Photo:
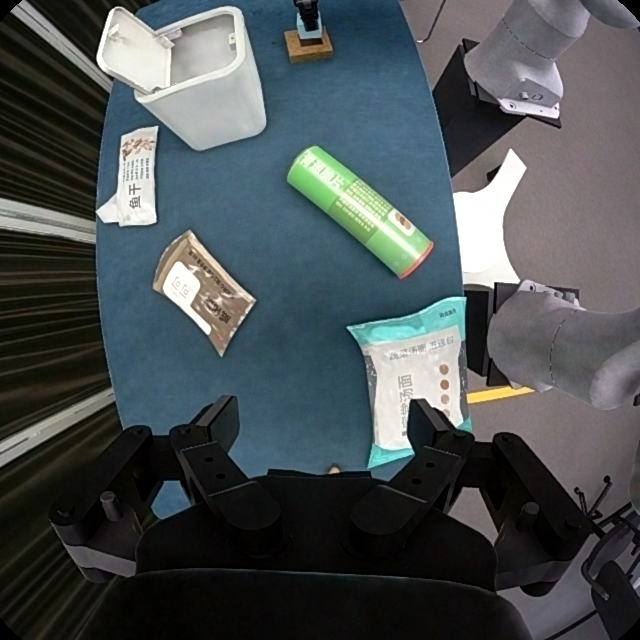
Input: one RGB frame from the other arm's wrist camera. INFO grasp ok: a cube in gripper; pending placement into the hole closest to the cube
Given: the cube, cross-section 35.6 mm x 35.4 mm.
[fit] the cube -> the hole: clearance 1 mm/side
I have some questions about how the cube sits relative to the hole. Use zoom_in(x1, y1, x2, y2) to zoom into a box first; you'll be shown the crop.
zoom_in(260, 0, 360, 100)
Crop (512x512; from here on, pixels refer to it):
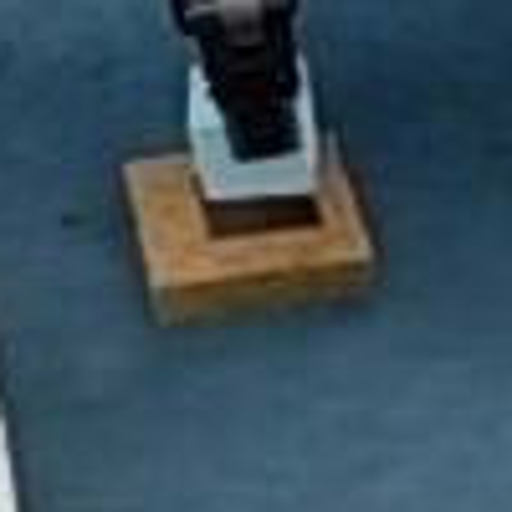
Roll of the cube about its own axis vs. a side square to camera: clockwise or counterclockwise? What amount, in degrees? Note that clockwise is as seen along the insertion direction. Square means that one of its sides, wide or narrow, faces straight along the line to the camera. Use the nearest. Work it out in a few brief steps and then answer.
Across its bottom, its midline runs from (207, 169) to (314, 160)
Square to the camera, that would run from (207, 173) to (314, 156)
So it's rolled about 7° clockwise
Answer: Clockwise, 7°
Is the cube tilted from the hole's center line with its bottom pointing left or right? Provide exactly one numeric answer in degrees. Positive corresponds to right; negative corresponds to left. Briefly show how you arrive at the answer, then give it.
Bottom at (260, 164)
10 mm back along its center line: (256, 145)
If it were straight, that would be at (259, 144)
The difference has a component of 2.6 px left
At about 3.12 px/mm, that's 2.6 / 3.12 = 0.8 mm
Its upper end leans asin(0.8 / 10) = 5° that way, so its bottom points right
Answer: 5
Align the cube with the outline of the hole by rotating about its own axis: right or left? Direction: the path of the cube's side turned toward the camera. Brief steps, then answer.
Across its bottom, its midline runs from (207, 169) to (314, 160)
Matched to the hole, that would run from (207, 175) to (313, 155)
So it's rolled about 11° left
Answer: Right
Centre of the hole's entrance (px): (257, 199)
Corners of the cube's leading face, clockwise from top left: (208, 138), (314, 129), (314, 193), (205, 201)
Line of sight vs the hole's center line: 47°
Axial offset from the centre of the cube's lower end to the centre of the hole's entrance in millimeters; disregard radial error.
Can't tell exactly from this far: roughly 0 to 57 mm. A closer look would settle it.
